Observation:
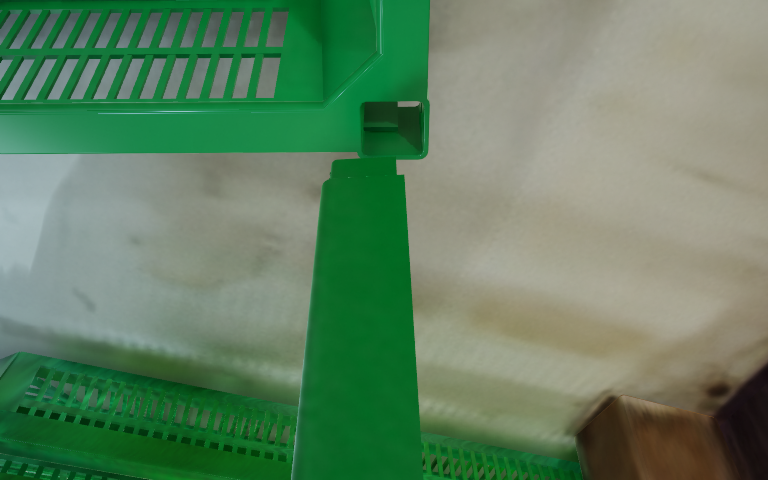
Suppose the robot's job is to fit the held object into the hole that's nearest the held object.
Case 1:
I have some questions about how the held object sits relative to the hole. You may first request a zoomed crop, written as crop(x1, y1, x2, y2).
crop(170, 70, 520, 420)
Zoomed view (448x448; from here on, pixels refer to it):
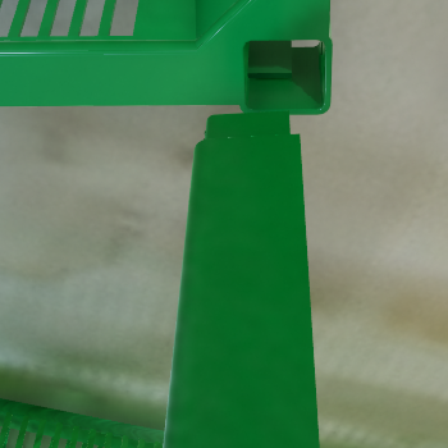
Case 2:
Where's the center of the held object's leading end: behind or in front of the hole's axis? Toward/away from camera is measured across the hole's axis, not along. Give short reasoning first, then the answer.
Leading end at x=250, y=147, hole at x=284, y=76
Gap along the axis ≈ 16.7 mm
Pushed straight in, it lands at x=252, y=99
Its miss has a component of 24.1 px away from the viewer
Scale that way ≈ 4.21 px/mm
Offset = 24.1 / 4.21 = 5.7 mm
Final answer: Behind
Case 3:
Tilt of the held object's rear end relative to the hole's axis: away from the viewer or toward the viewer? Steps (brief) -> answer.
Leading end at x=250, y=147
50 mm back along its center line: x=247, y=330
If it were straight, that would be at x=241, y=341
The difference has a component of 10.8 px toward the viewer
At about 4.58 px/mm, that's 10.8 / 4.58 = 2.4 mm
Its rear end leans asin(2.4 / 50) = 3° that way, so its leading end points away from the viewer
Final answer: Toward
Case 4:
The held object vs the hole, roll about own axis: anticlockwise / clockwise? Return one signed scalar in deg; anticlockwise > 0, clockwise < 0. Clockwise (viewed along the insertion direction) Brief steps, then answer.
Across its leading end, its midline runs from x=209, y=149 to x=291, y=145
Matched to the hole, that would run from x=209, y=147 to x=291, y=146
So it's rolled about 3° anticlockwise
Final answer: +3
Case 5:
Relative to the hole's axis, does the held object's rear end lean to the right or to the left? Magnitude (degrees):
Right, 1°
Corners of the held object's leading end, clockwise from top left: x=205, y=114, x=289, y=109, x=292, y=178, x=213, y=182
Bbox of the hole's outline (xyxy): [243, 40, 325, 110]
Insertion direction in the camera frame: [0.01, -0.64, 0.77]
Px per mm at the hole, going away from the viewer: 4.3
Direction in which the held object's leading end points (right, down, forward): [-0.01, -0.61, 0.80]
